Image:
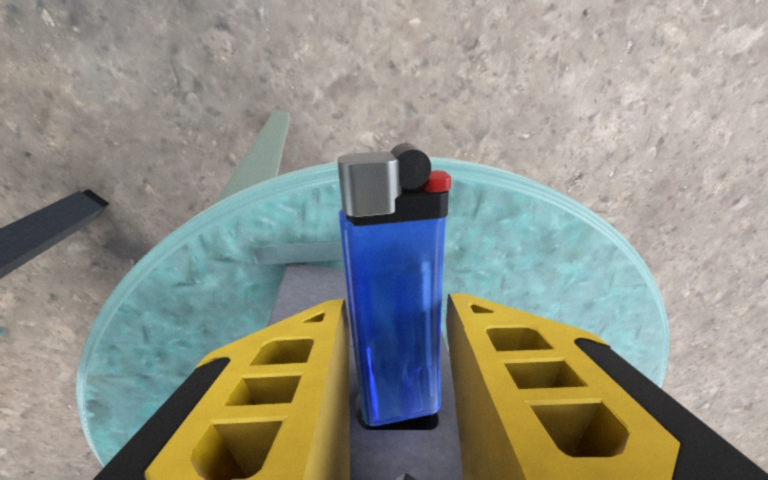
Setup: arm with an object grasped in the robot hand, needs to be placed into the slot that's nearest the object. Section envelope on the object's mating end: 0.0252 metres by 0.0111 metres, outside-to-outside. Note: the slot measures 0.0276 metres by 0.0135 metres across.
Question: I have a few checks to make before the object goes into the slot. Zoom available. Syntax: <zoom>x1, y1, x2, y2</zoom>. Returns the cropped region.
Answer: <zoom>230, 80, 630, 480</zoom>
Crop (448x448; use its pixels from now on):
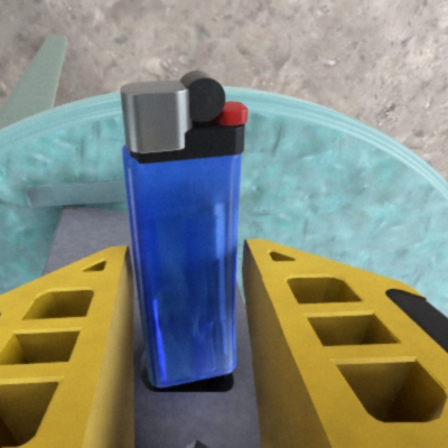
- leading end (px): (191,365)
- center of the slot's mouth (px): (187,371)
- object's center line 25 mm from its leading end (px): (189,298)
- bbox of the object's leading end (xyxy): [147, 345, 235, 389]
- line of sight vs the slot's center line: 39.1°
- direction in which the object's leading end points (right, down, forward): [0.04, 0.90, 0.44]
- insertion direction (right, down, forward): [-0.17, 0.88, 0.44]
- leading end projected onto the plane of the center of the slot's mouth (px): (187,377)
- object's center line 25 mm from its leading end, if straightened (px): (210,299)

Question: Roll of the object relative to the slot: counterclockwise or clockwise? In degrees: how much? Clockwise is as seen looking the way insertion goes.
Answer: 3.5° counterclockwise

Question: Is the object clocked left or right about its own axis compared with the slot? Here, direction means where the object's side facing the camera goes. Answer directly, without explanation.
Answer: right

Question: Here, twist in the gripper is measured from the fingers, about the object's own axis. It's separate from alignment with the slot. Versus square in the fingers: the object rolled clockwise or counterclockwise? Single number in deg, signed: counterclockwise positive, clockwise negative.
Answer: 7.9

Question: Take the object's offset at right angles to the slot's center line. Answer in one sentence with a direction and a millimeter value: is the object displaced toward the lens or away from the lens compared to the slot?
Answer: It is displaced 2 mm toward the lens.

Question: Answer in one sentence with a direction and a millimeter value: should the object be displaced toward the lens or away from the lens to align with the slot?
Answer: It should be displaced 2 mm away from the lens.

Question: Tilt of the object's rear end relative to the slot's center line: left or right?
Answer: left

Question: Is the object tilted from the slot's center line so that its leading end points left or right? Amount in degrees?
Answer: 12.0° right

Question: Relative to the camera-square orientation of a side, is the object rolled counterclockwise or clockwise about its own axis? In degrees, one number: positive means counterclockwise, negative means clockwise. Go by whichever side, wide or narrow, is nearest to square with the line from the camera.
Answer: 9.5
